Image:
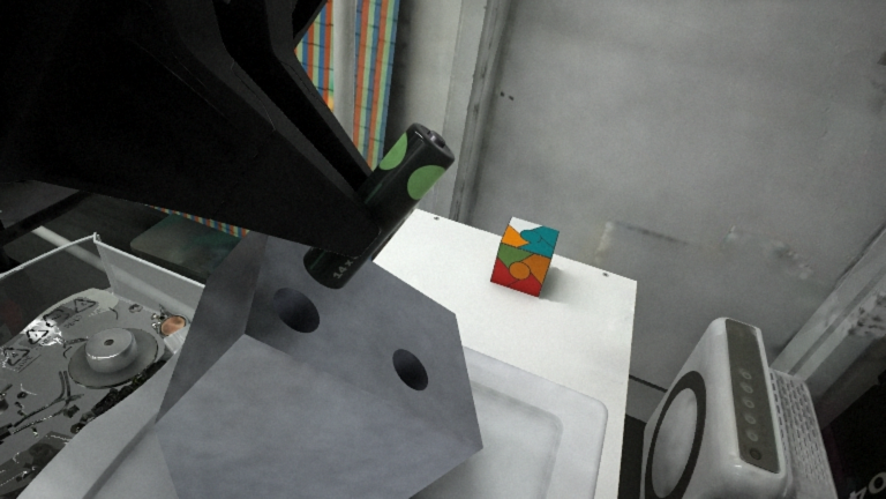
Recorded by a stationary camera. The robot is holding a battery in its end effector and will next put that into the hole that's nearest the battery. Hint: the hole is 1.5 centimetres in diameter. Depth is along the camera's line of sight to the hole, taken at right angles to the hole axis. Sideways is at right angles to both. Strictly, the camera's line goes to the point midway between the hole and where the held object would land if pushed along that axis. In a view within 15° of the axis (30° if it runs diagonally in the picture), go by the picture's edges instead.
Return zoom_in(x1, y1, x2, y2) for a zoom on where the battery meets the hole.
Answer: zoom_in(260, 120, 520, 380)
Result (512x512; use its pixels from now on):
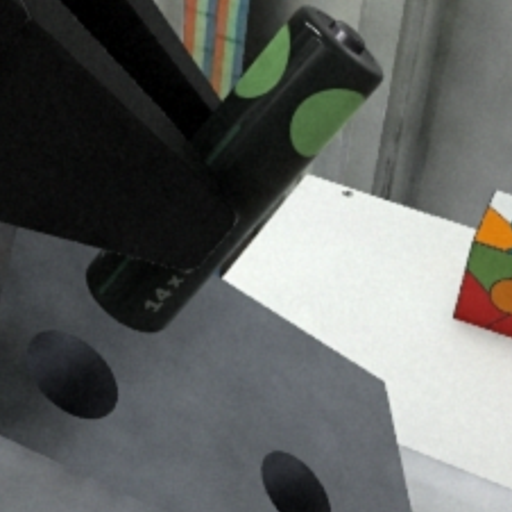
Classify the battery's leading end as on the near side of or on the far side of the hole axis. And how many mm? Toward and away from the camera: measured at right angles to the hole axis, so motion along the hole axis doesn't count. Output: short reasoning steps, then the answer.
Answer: Leading end at [125, 299], hole at [73, 373]
Gap along the axis ≈ 8.5 mm
Pushed straight in, it lands at [90, 334]
Its miss has a component of 40.5 px to the far side
Scale that way ≈ 4.26 px/mm
Offset = 40.5 / 4.26 = 9.5 mm
Answer: 9.5 mm to the far side
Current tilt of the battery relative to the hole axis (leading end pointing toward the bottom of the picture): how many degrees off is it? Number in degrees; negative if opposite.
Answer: 4
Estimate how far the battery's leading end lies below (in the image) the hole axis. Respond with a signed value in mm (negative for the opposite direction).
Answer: -2.3
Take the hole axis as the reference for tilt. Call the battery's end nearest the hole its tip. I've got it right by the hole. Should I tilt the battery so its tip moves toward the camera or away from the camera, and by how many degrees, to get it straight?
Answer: Tip away from the camera, 2°
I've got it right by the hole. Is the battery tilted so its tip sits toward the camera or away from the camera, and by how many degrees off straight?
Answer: Tip toward the camera, 2°
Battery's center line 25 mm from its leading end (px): [230, 175]
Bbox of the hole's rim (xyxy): [25, 330, 117, 419]
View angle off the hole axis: 53°
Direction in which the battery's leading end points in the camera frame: [-0.65, 0.68, 0.34]
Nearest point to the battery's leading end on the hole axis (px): [110, 337]
